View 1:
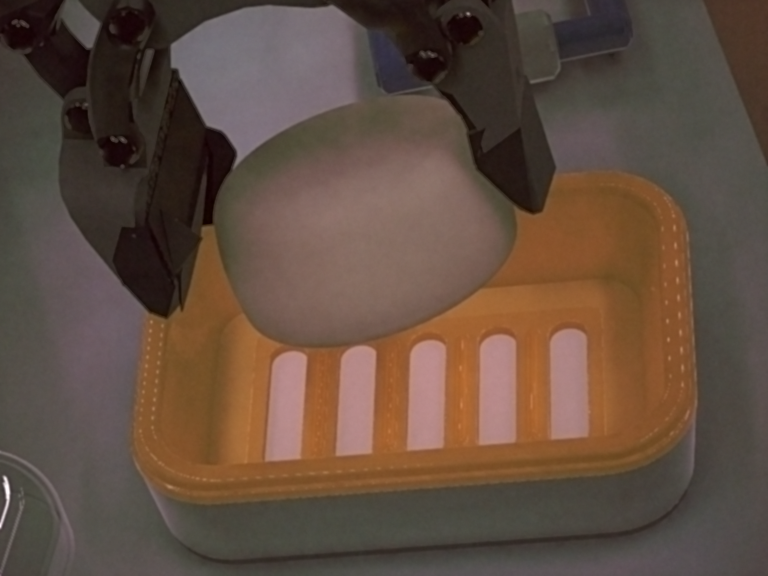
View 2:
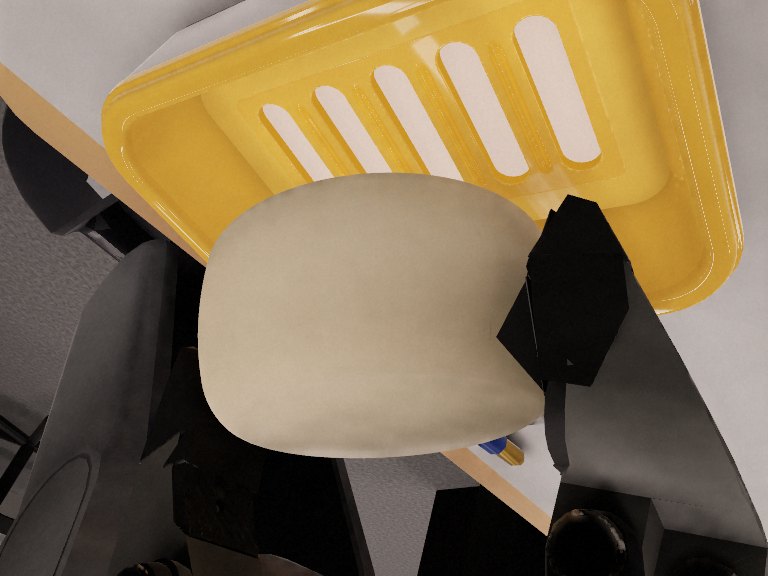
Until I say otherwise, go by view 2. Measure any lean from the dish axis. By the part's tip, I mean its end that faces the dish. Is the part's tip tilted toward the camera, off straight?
Yes.
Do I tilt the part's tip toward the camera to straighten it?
No.
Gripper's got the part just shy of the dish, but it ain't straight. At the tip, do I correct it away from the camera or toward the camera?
Away
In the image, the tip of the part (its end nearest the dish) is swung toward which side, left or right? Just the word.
left
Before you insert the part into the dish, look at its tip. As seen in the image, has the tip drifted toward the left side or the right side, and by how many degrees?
The left side, 20 degrees
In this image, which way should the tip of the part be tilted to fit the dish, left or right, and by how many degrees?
Right, 20 degrees
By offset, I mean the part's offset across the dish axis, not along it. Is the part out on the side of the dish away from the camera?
No
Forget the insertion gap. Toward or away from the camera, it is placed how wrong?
Too much toward the camera
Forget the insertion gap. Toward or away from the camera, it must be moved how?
Away from the camera
